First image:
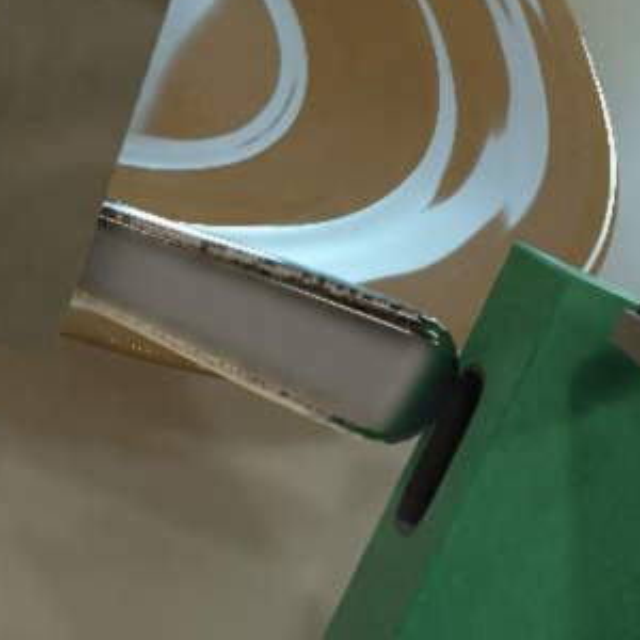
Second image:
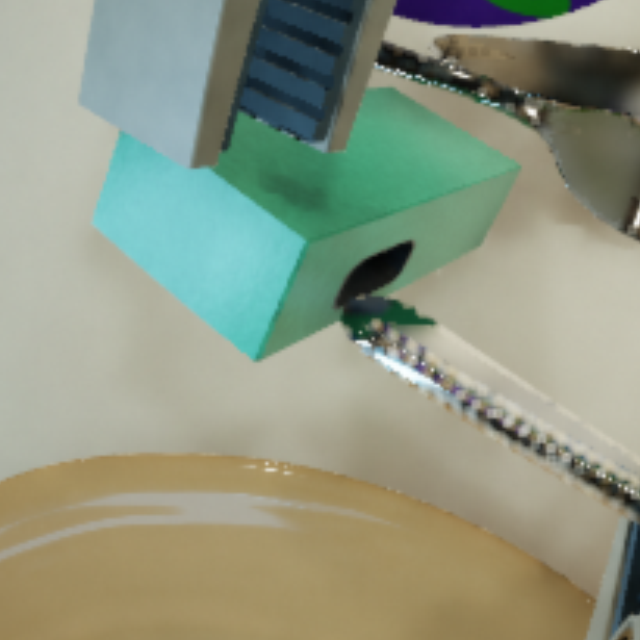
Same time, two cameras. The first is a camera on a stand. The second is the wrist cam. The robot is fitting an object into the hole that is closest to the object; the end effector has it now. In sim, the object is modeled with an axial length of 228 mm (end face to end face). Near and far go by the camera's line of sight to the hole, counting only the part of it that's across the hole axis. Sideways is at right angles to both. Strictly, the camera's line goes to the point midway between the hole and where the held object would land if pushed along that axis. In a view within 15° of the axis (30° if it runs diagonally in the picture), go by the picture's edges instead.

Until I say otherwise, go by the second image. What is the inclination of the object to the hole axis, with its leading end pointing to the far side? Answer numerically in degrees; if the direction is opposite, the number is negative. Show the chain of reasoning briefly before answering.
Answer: If it were straight, the object would be seen about 72° from end-on
It's seen about 73° from end-on
Its rear end leans 73 - 72 = 1° to the far side, so its leading end points to the near side
So: -1

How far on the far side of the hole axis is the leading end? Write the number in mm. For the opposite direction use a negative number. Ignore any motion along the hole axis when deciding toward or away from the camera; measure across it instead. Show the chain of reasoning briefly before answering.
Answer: The second image: leading end at (354, 303), hole at (377, 272)
The first image: leading end at (444, 398), hole at (440, 450)
Let g be the gap along the axis, d the offset away from the second image's camera, and s the offset downward in the second image
s ≈ 6.4 mm
In the second image it looks -0.2 mm out along the axis: 0.95 g + 0.3 d - 0.01 s = -0.2
In the first image it looks -6.6 mm across the axis (down is positive): 0.8 d - 0.6 s = -6.6
Solving: g = 0.9 mm, d = -3.4 mm
So: -3.4

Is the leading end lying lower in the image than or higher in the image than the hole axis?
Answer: lower

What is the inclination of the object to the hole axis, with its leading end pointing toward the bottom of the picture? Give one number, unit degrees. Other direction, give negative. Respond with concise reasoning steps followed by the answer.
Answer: Leading end at (354, 303)
30 mm back along its center line: (510, 409)
If it were straight, that would be at (509, 409)
The difference has a component of 0.1 px toward the bottom of the picture
At about 6.49 px/mm, that's 0.1 / 6.49 = 0.0 mm
Its rear end leans asin(0.0 / 30) = 0° that way
So: 0
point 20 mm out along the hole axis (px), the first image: (308, 395)
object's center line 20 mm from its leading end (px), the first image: (314, 343)
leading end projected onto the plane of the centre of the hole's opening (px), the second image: (349, 300)
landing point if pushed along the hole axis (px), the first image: (450, 401)

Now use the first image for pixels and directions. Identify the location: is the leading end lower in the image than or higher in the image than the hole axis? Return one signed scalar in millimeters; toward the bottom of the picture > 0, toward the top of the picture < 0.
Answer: -6.6

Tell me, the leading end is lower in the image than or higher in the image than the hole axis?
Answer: higher
